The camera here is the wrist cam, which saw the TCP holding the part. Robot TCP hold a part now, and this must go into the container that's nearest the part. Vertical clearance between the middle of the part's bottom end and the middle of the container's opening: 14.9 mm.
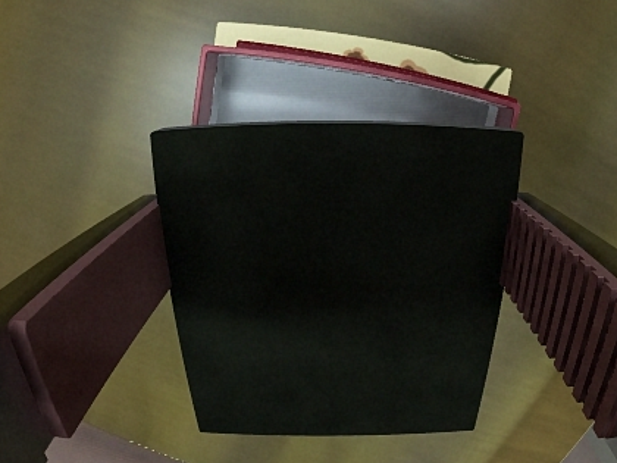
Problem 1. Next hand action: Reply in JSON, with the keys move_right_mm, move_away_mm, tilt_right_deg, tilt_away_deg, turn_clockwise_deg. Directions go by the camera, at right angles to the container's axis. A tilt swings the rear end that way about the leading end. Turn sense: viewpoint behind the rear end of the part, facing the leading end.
{"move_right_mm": -0.1, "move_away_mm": -10.8, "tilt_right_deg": 0, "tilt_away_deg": -1, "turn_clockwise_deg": 10}
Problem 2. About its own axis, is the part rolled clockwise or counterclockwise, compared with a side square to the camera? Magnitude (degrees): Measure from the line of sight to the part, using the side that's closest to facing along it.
1° clockwise
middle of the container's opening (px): (335, 229)
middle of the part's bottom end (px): (337, 291)
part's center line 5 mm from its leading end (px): (337, 301)
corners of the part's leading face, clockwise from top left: (161, 127), (511, 127), (468, 413), (204, 414)
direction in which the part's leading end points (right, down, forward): [-0.02, -0.43, 0.90]
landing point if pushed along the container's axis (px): (336, 268)
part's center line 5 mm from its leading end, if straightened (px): (337, 301)
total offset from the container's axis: 10.8 mm
